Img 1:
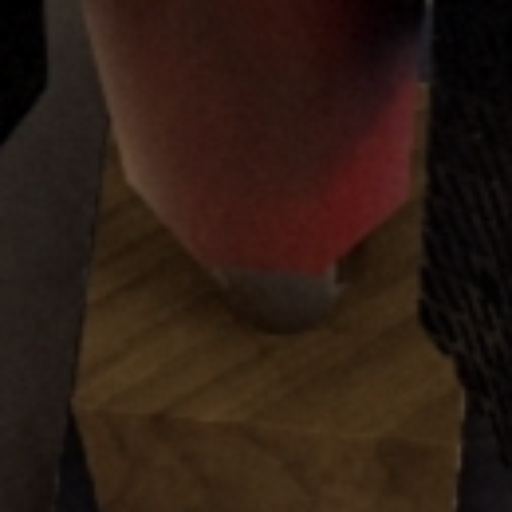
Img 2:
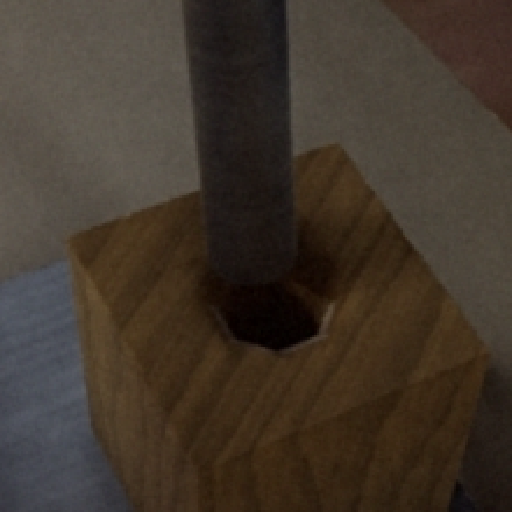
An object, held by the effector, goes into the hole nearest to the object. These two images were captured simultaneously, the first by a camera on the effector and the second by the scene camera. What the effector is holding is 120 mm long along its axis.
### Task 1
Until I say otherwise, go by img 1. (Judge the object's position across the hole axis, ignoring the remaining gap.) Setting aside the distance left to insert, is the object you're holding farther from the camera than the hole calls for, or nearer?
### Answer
Nearer
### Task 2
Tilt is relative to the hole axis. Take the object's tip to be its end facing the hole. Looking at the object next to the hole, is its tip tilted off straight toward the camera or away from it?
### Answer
Its tip is tilted off away from the camera.
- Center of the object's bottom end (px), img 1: (281, 284)
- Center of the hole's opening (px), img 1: (280, 243)
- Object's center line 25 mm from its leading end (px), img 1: (274, 199)
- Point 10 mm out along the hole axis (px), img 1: (277, 193)
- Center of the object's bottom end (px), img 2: (252, 258)
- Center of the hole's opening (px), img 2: (274, 292)
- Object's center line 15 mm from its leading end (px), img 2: (243, 132)
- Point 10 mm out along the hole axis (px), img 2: (277, 221)
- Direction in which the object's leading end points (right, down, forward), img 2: [0.04, 0.64, 0.77]
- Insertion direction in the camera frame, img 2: [-0.04, 0.55, 0.83]
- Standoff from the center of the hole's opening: 1.1 mm
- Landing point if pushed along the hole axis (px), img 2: (252, 265)
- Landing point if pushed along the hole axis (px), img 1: (281, 289)
